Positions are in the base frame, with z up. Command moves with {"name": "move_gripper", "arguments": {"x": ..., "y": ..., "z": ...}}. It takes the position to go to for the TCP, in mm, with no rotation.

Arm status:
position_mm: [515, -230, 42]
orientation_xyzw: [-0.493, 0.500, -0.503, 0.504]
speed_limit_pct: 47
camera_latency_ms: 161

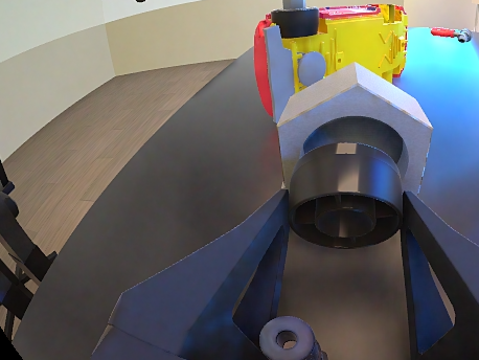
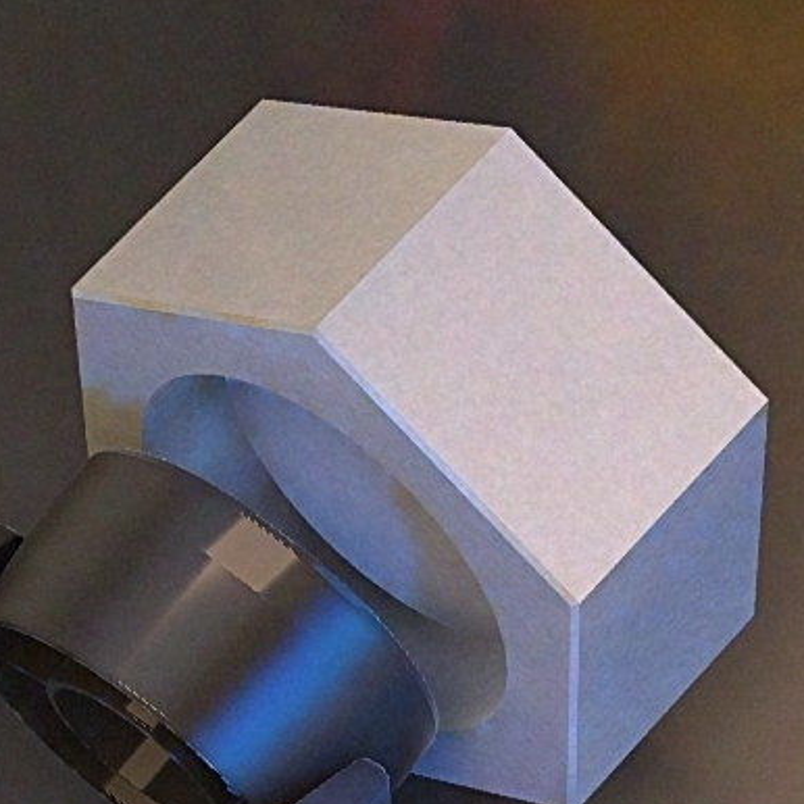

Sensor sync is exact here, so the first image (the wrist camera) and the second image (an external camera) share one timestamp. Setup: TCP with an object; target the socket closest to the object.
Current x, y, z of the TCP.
[515, -230, 42]
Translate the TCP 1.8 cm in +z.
{"name": "move_gripper", "arguments": {"x": 515, "y": -230, "z": 60}}
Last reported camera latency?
161 ms
